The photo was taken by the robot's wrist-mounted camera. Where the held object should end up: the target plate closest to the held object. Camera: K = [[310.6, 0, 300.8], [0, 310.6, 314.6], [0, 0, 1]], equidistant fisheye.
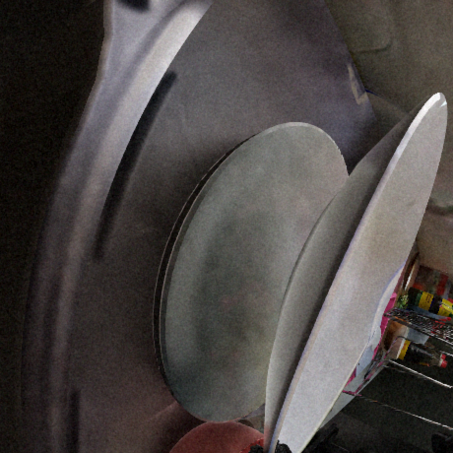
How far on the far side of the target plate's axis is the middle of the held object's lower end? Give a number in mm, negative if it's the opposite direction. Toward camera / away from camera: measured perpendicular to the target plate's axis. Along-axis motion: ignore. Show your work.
Leading end at [330, 273], target plate at [287, 285]
Gap along the axis ≈ 34.6 mm
Pushed straight in, it lands at [276, 255]
Its miss has a component of 20.4 px closer to the camera
Scale that way ≈ 0.78 px/mm
Offset = 20.4 / 0.78 = 26.2 mm
Answer: -26.2
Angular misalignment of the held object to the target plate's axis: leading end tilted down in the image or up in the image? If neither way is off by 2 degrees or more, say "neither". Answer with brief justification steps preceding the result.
Leading end at [330, 273]
20 mm back along its center line: [364, 289]
If it were straight, that would be at [364, 285]
The difference has a component of 3.2 px down in the image
At about 1.94 px/mm, that's 3.2 / 1.94 = 1.6 mm
Its tail end leans asin(1.6 / 20) = 5° that way, so its leading end points up in the image
Answer: Up
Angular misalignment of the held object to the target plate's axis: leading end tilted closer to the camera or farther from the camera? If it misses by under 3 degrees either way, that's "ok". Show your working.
If it were straight, the held object would be seen about 70° from end-on
It's seen about 75° from end-on
Its tail end leans 75 - 70 = 5° farther from the camera, so its leading end points closer to the camera
Answer: Closer
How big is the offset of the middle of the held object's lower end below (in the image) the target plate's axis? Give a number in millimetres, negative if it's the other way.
-14.6
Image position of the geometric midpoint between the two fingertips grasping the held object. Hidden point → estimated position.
[267, 450]
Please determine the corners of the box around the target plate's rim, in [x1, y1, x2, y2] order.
[170, 133, 348, 416]
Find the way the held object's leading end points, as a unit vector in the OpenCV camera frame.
[-0.86, -0.43, 0.28]
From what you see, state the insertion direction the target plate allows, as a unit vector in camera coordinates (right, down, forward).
[-0.86, -0.35, 0.38]
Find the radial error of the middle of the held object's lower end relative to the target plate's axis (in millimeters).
30.1 mm
